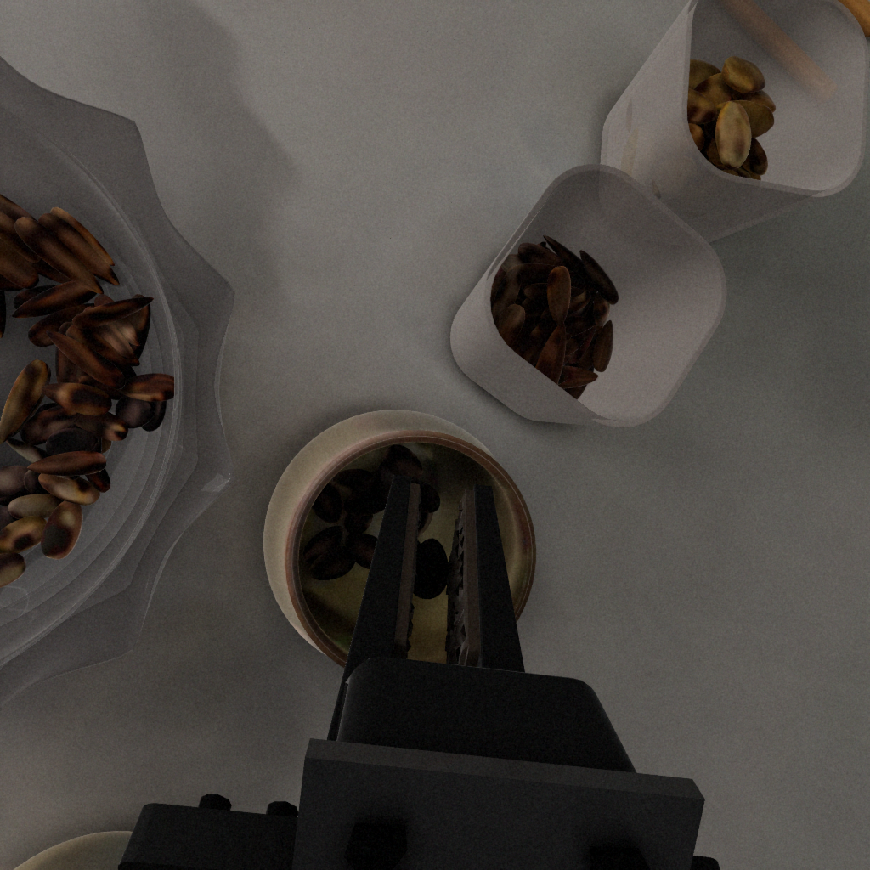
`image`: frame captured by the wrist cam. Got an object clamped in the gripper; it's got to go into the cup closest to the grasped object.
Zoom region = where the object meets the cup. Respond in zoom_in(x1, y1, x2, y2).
zoom_in(220, 380, 640, 800)
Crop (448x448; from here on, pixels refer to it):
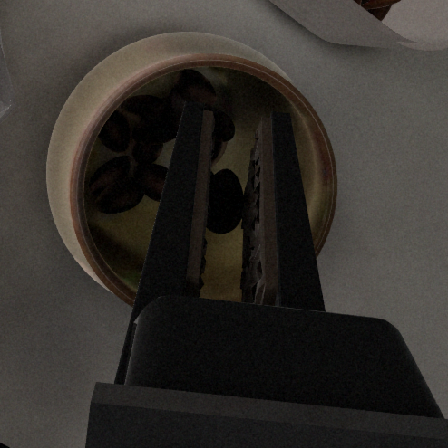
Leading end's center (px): (222, 200)
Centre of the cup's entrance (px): (210, 189)
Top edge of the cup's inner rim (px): (210, 63)
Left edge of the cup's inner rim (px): (81, 194)
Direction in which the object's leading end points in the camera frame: [-0.12, 0.09, 0.99]
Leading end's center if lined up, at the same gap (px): (214, 193)
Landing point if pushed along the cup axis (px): (217, 195)
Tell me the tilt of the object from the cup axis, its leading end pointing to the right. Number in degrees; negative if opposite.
+5
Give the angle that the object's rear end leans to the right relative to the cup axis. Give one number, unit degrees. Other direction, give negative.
-5
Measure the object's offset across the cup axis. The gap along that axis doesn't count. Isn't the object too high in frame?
No
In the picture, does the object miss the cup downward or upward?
It misses downward in the picture.
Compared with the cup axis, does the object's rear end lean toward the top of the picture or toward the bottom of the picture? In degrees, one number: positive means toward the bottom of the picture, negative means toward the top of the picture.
-4
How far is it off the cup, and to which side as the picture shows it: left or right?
2 mm to the right
